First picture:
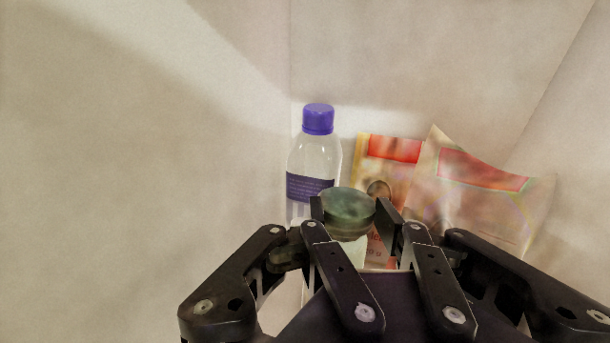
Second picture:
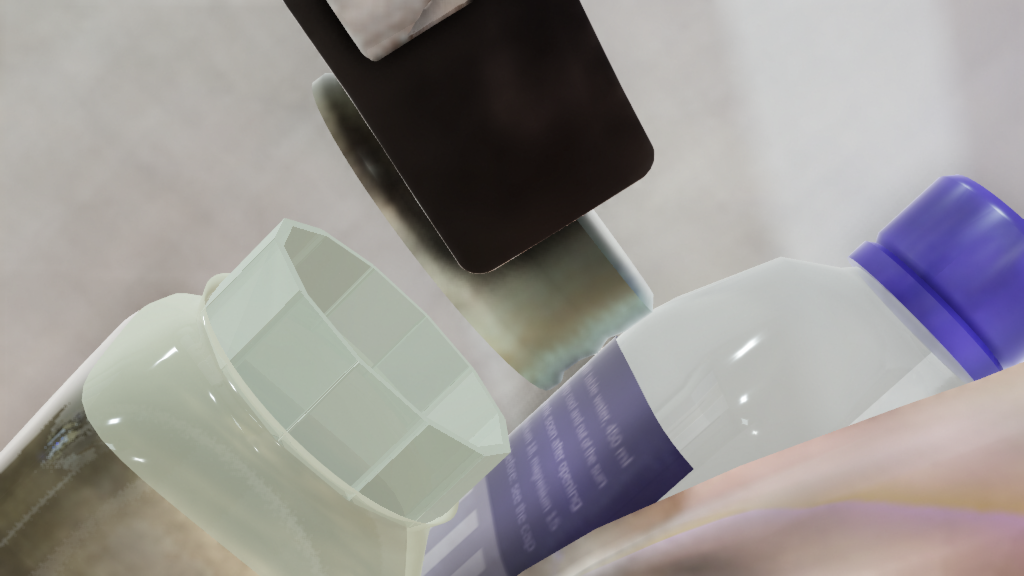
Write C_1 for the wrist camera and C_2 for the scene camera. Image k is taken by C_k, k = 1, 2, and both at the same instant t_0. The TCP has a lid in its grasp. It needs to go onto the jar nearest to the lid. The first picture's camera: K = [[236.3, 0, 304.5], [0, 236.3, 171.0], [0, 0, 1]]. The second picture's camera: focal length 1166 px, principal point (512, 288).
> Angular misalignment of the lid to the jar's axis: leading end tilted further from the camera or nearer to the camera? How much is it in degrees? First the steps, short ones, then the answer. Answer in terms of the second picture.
If it were straight, the lid would be seen about 80° from end-on
It's seen about 82° from end-on
Its rear end leans 82 - 80 = 2° further from the camera, so its leading end points nearer to the camera
Final answer: 2° nearer
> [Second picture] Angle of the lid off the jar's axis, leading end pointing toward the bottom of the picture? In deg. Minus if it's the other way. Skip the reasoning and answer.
-8
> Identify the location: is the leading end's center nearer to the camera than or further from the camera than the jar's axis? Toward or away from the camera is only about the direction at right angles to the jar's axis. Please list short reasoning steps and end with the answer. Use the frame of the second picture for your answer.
The second picture: leading end at (435, 236), jar at (397, 334)
The first picture: leading end at (342, 218), jar at (341, 224)
Let g be the gap along the axis, d the offset away from the second picture's camera, and s the offset downward in the second picture
s ≈ -5.2 mm
In the second picture it looks 11.3 mm out along the axis: 0.97 g + 0.25 d = 11.3
In the first picture it looks 0.0 mm across the axis (right is positive): -0.96 d + 0.28 s = 0.0
Solving: g = 12.0 mm, d = -1.5 mm
Final answer: nearer
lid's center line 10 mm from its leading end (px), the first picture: (344, 207)
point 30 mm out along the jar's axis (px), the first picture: (346, 195)
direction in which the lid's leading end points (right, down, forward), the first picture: [-0.07, 0.90, 0.42]
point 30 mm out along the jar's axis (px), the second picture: (576, 159)
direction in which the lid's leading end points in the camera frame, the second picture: [-0.80, 0.59, 0.12]
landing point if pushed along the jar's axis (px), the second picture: (365, 306)
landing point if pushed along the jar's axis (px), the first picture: (341, 229)
